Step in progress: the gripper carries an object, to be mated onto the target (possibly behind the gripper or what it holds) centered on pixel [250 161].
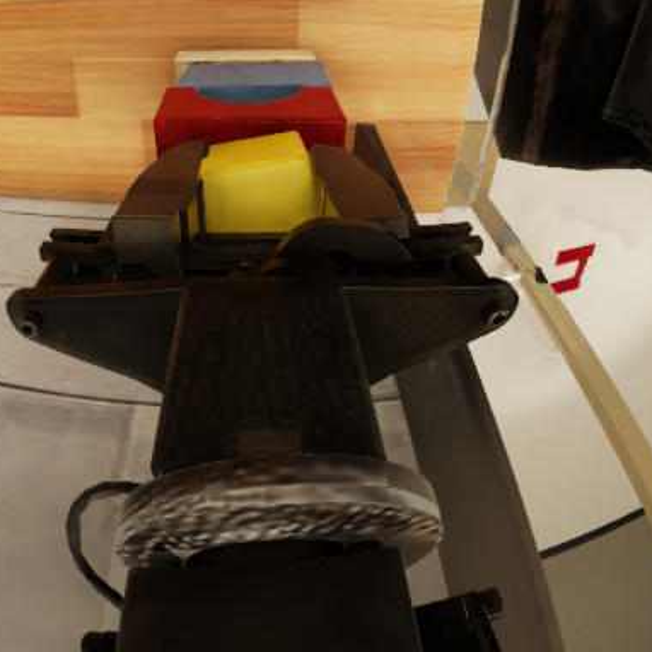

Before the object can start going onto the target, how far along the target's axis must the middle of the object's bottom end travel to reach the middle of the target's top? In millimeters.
7.1 mm
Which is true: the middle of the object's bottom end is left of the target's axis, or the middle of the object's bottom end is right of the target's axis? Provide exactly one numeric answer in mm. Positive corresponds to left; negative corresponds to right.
-2.5
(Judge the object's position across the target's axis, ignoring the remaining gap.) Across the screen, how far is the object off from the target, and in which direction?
2.5 mm to the right
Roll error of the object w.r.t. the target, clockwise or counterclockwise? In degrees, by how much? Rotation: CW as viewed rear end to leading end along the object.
9 degrees counterclockwise
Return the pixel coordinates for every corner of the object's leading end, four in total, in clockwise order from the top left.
(204, 145), (297, 129), (311, 218), (222, 233)
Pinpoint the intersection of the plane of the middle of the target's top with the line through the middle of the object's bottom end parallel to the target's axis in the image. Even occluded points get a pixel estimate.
(258, 171)
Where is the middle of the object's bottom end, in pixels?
(259, 183)
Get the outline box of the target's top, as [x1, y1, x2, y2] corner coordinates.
[152, 117, 348, 200]
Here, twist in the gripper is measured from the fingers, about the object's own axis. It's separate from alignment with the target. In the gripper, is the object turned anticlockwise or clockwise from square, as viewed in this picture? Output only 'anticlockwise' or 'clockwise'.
anticlockwise
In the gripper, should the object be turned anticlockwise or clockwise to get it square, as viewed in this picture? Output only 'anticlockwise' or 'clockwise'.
clockwise
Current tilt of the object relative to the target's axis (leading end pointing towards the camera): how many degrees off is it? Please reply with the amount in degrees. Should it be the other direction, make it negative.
-15
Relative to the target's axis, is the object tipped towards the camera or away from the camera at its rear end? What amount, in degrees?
15 degrees towards
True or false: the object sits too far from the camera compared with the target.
True
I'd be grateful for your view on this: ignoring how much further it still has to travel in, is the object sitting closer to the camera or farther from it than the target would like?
farther
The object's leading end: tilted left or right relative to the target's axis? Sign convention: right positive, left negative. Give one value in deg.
0
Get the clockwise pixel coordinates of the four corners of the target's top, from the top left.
(152, 119), (348, 117), (341, 198), (160, 200)
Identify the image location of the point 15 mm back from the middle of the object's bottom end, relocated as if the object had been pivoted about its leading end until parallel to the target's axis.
(260, 210)
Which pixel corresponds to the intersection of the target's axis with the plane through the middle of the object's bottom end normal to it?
(250, 172)
